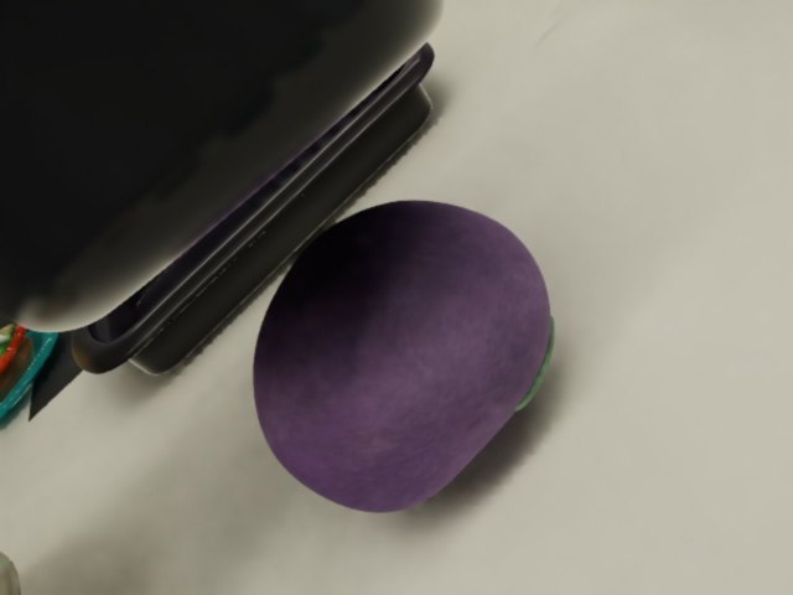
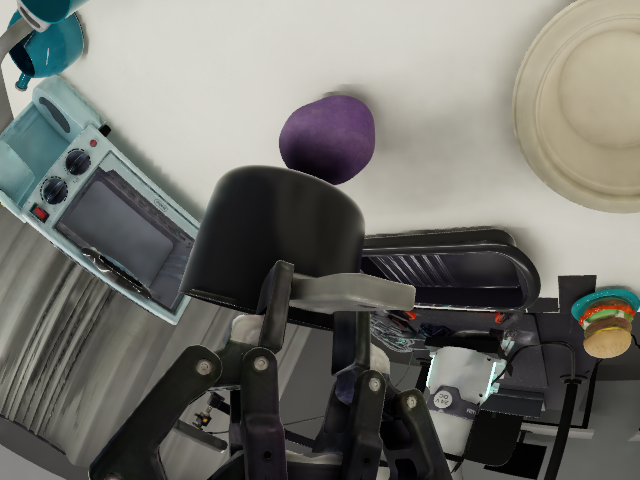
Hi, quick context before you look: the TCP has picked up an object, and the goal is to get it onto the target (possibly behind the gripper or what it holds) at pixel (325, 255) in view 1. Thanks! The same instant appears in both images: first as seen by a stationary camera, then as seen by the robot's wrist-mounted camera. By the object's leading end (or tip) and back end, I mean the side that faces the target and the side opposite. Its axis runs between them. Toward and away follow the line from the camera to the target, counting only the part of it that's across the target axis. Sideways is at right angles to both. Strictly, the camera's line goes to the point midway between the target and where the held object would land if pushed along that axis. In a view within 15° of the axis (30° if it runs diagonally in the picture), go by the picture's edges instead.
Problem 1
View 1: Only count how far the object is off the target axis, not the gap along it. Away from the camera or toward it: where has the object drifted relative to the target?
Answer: Away from it
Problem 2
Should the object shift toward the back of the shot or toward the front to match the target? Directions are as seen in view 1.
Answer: Toward the front
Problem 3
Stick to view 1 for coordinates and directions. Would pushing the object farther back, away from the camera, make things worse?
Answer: Yes
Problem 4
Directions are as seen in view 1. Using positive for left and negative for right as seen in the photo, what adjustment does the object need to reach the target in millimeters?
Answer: +3 mm
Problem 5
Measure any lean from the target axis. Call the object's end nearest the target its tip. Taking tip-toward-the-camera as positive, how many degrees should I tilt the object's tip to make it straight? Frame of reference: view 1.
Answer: -16 degrees
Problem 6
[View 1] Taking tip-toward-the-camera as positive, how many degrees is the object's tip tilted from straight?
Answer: 16 degrees
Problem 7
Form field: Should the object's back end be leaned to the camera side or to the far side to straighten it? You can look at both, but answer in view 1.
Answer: The back end should be leaned 16° to the camera side.
